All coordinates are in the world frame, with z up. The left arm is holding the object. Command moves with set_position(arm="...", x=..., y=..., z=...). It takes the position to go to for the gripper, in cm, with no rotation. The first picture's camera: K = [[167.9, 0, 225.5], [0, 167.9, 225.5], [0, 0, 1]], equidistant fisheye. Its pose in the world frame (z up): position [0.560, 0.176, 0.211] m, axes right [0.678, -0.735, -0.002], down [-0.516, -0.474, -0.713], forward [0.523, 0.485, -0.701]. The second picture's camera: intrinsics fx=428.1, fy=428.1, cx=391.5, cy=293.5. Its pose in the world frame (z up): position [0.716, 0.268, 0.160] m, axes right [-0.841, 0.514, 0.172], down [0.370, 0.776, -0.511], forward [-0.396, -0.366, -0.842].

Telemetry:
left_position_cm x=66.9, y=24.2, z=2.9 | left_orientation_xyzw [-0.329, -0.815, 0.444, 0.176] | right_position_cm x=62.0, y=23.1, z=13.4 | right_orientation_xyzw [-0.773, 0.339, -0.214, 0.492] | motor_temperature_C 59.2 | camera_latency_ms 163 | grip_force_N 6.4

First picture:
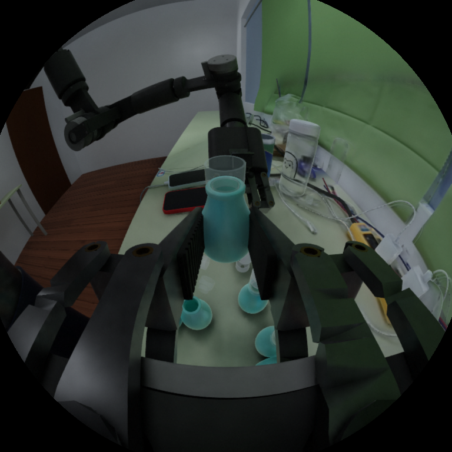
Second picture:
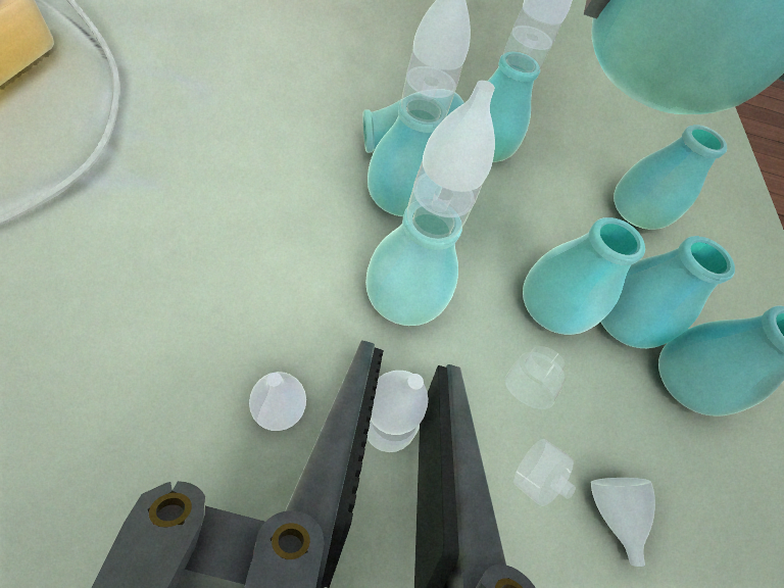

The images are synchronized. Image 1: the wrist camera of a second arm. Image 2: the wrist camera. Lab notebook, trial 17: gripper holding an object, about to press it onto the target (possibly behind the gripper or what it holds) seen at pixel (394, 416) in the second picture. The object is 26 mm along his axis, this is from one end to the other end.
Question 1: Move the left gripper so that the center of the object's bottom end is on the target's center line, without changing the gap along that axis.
set_position(arm="left", x=66.8, y=24.4, z=2.9)
